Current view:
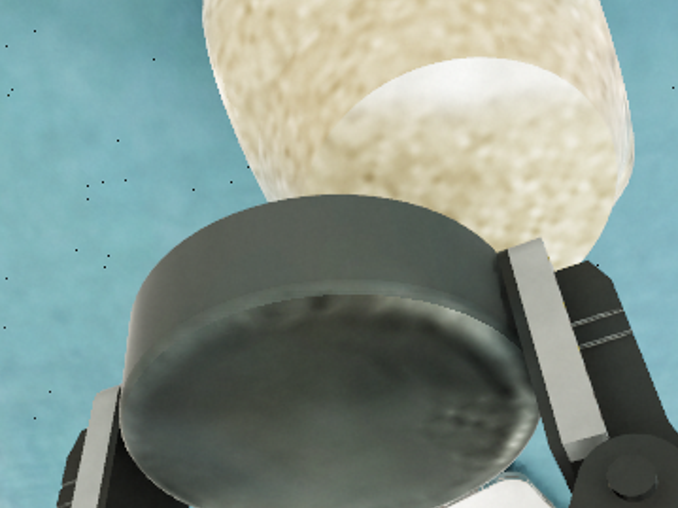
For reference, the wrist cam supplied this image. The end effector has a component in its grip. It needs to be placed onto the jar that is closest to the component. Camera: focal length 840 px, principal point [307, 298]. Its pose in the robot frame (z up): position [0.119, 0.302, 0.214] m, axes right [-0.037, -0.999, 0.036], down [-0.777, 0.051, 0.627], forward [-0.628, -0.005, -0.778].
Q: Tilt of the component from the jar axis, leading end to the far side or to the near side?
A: near side
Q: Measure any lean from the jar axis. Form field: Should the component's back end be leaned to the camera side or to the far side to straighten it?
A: The back end should be leaned 9° to the camera side.
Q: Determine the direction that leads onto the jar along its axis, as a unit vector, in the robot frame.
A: [0.00, 0.00, -1.00]
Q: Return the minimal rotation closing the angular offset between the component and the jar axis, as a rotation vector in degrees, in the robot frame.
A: [0, 9, 0]
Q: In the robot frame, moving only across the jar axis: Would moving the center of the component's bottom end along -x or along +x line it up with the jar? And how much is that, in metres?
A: 0.0151 m +x
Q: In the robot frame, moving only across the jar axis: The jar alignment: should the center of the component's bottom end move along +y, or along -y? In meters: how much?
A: 0.0244 m -y
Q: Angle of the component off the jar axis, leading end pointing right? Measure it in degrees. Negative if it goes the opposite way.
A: +1
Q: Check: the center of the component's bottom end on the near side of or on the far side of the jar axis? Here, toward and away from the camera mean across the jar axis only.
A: far side
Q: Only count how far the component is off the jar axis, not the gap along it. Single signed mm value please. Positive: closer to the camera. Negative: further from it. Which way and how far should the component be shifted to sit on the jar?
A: 10.6
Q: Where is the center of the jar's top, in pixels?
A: [458, 206]
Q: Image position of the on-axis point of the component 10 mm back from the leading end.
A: [329, 387]
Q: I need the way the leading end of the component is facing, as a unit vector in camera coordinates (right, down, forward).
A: [-0.05, -0.74, 0.67]
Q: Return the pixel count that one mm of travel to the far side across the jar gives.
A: 4.8
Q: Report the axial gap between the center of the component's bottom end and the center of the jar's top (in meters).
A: 0.0159
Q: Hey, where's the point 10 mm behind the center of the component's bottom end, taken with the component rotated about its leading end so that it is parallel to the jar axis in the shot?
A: [328, 381]
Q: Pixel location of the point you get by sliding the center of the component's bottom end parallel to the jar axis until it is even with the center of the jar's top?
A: [321, 282]
